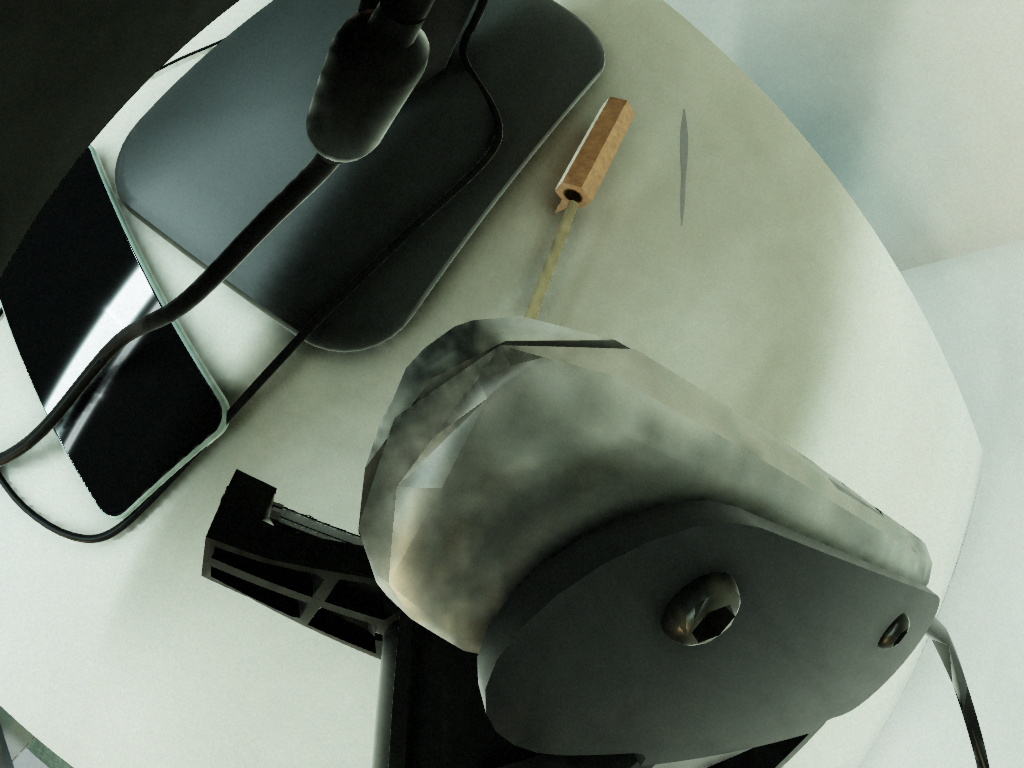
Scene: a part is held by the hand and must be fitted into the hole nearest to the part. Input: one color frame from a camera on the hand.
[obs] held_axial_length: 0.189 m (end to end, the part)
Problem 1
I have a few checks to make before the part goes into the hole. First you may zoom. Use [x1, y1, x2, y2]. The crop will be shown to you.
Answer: [530, 170, 630, 270]
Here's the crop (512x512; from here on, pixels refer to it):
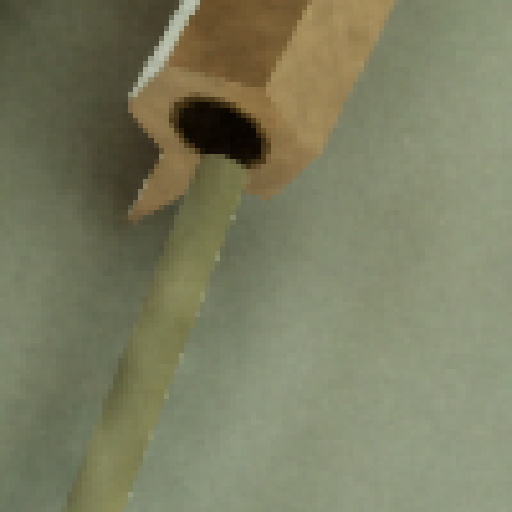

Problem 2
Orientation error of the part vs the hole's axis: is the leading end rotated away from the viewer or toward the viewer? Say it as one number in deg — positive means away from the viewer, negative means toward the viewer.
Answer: -5

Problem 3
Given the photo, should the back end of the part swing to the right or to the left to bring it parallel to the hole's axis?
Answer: Left
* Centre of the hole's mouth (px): [219, 132]
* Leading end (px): [223, 168]
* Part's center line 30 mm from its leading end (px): [104, 481]
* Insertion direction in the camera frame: [0.43, -0.88, 0.20]
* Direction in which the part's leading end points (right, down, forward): [0.35, -0.93, 0.11]
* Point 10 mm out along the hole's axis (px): [173, 221]
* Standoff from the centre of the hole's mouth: 3 mm
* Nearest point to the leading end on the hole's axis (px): [207, 156]
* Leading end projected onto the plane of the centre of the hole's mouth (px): [235, 145]
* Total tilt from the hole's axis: 7 deg
